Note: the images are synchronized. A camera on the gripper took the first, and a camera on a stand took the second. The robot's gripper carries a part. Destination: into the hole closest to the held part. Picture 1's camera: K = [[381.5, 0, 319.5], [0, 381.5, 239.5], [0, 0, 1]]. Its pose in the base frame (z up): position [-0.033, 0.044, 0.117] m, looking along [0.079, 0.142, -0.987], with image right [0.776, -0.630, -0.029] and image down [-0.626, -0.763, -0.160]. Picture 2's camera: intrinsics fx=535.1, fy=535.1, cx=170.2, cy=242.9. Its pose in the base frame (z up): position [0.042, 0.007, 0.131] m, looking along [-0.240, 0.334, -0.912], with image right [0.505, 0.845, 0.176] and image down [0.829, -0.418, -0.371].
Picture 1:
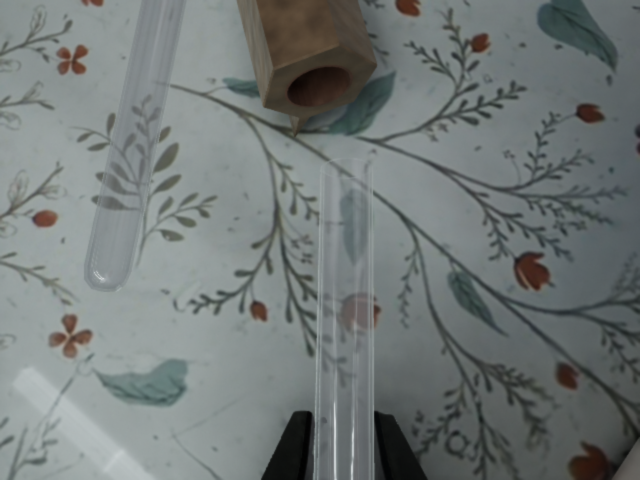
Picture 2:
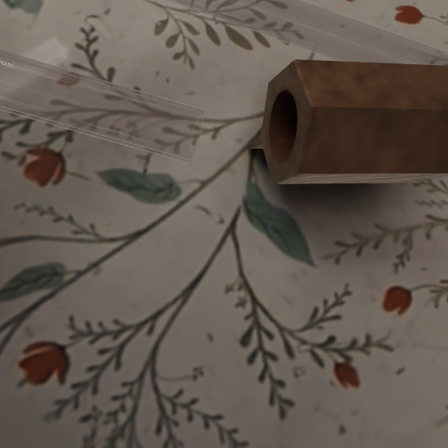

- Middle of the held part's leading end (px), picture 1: [346, 168]
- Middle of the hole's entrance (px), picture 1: [318, 87]
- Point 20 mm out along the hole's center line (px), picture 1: [338, 159]
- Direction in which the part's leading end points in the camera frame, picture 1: [0.02, -0.97, 0.22]
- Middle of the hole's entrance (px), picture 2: [282, 125]
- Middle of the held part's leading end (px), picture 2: [195, 136]
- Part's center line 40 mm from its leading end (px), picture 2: [32, 89]
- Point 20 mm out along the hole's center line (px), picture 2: [205, 123]
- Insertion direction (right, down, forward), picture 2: [0.98, -0.03, 0.20]
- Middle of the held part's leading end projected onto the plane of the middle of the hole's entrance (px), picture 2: [279, 137]
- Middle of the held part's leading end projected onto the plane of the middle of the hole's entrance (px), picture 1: [325, 92]

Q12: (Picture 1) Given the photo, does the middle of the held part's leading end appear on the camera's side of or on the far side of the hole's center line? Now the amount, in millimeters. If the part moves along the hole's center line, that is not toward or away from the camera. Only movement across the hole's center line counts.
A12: Far side, 3.2 mm

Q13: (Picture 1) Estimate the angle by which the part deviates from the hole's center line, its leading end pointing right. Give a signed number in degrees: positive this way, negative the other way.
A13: 14.9

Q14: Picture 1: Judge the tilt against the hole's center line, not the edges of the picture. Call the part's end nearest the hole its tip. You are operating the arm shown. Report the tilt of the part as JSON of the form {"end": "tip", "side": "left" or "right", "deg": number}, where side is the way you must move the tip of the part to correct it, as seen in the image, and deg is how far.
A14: {"end": "tip", "side": "left", "deg": 14.9}

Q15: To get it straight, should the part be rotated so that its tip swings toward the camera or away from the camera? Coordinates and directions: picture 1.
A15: Toward the camera

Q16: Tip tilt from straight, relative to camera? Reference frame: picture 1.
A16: 5.8° away from the camera.

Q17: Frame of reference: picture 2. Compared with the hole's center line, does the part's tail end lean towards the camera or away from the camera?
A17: Away

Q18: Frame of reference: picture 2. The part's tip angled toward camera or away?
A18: toward
